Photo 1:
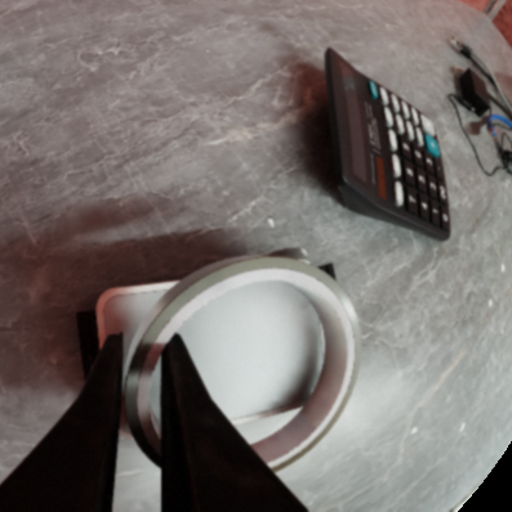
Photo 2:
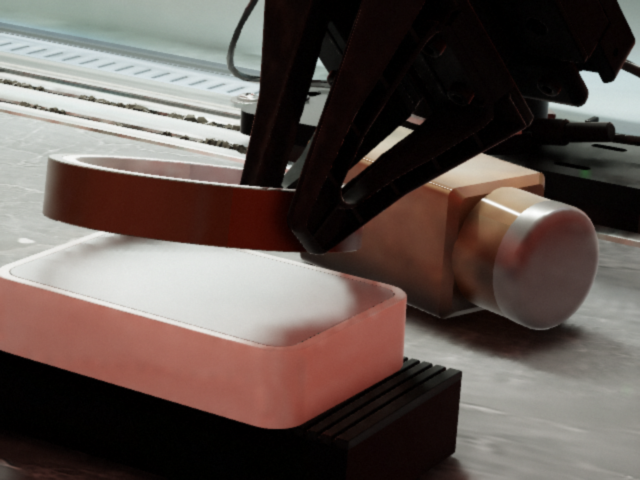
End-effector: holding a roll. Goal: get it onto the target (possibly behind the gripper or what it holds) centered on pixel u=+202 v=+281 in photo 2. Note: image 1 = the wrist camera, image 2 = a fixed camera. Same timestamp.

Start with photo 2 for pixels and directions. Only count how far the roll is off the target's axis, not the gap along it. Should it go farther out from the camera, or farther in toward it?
Farther in toward the camera, 8.4 mm.

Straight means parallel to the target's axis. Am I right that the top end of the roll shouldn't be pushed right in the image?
Yes

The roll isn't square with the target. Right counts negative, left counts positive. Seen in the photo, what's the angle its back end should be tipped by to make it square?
3°

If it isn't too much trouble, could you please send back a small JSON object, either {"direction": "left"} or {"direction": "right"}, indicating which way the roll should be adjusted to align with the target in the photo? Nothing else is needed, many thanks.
{"direction": "right"}

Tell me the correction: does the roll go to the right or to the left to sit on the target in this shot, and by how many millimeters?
To the right, 0.6 millimeters

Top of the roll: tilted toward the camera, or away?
Away
